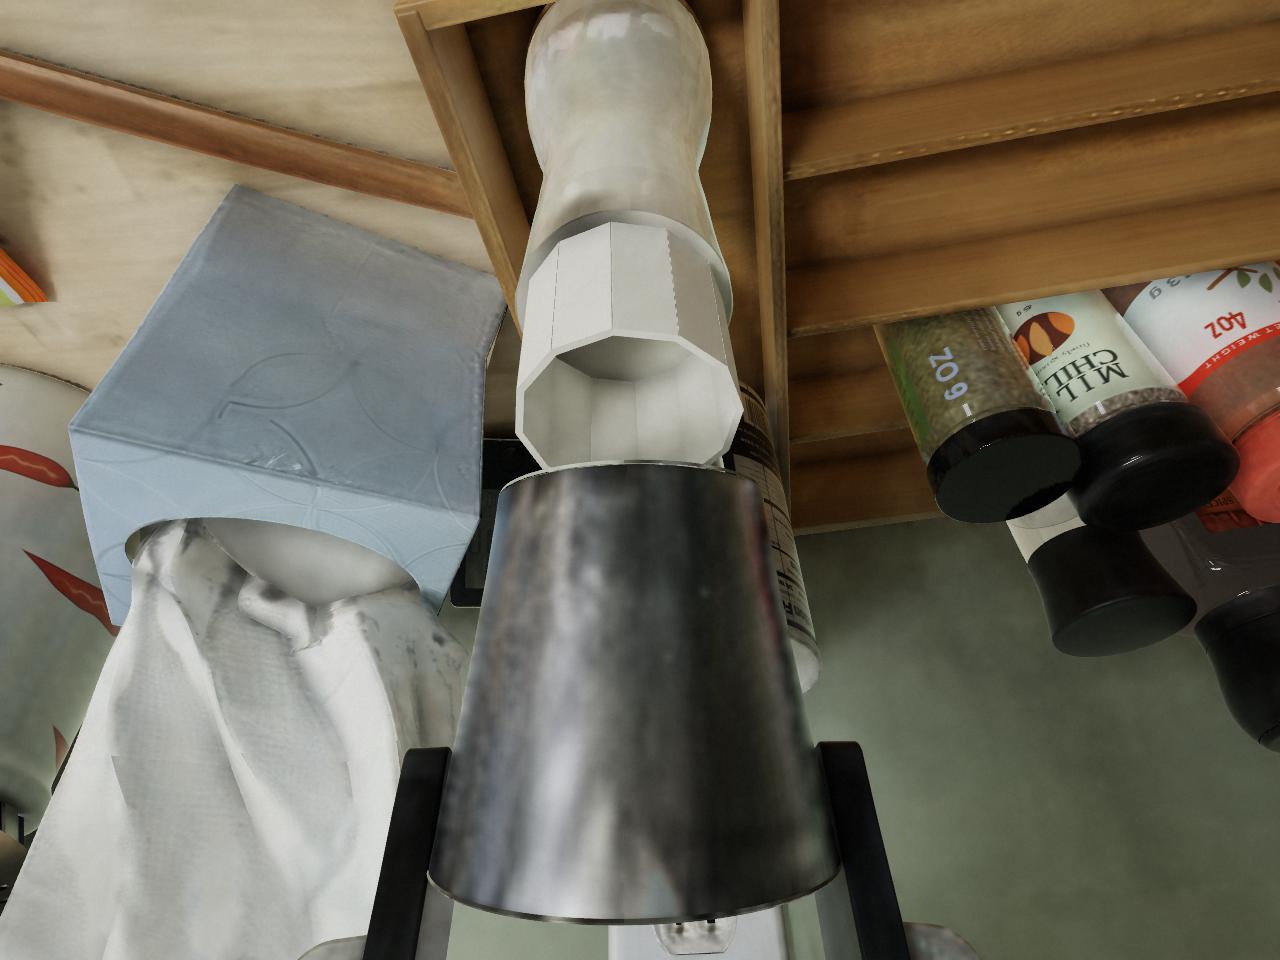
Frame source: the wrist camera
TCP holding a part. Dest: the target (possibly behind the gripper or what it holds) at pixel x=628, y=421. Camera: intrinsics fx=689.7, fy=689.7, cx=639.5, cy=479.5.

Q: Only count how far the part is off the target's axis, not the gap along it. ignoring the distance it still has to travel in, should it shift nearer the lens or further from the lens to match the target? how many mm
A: nearer the lens, 8.1 mm
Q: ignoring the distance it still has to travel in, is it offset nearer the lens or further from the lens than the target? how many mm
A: further from the lens, 8.1 mm
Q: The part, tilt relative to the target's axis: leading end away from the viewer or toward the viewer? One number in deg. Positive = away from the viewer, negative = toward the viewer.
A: -25
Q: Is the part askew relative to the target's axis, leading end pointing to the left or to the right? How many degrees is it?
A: 1° right
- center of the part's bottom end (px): (630, 498)
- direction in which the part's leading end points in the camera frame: [-0.02, -0.96, 0.27]
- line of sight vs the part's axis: 76°
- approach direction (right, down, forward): [-0.04, -0.76, 0.65]
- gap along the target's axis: 11.9 mm
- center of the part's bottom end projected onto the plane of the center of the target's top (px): (629, 451)
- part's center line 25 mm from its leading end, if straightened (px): (635, 618)
